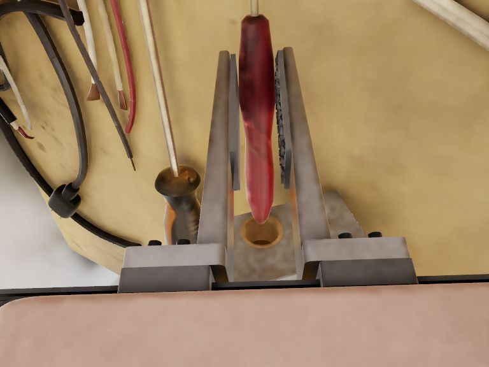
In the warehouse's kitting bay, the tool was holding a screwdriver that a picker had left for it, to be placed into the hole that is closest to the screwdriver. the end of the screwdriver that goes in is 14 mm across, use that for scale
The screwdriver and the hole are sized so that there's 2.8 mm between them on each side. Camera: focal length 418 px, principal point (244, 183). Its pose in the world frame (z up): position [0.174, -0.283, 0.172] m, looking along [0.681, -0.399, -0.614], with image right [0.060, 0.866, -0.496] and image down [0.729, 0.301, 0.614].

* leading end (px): (261, 221)
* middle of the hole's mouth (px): (261, 230)
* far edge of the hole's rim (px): (261, 217)
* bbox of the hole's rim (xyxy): [243, 217, 279, 245]
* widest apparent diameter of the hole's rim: 36 px
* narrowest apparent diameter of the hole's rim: 28 px
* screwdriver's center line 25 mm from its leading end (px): (259, 186)
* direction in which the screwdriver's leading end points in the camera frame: [0.05, 0.76, 0.65]
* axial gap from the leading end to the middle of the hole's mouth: 0.47 cm
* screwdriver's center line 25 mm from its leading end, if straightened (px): (260, 188)
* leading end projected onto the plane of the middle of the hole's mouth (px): (261, 227)

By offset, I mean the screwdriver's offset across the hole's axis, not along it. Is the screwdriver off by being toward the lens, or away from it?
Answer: Away from the lens, 2.2 mm.

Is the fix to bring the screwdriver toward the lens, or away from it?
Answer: Toward the lens, 2.2 mm.

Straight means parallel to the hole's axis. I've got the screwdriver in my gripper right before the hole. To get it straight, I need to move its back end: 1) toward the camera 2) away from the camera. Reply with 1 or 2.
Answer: 1

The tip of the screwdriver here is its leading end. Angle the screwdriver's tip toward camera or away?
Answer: away

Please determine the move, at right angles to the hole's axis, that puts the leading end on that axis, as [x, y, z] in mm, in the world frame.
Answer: [0.0, 1.2, 1.8]

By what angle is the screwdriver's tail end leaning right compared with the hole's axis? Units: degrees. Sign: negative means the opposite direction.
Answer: -1

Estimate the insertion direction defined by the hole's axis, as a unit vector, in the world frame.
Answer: [1.00, -0.03, 0.00]

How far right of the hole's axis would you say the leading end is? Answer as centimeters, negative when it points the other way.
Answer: -0.02

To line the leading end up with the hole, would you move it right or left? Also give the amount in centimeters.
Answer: right, 0.02 cm

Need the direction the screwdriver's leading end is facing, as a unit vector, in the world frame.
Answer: [1.00, 0.02, 0.05]
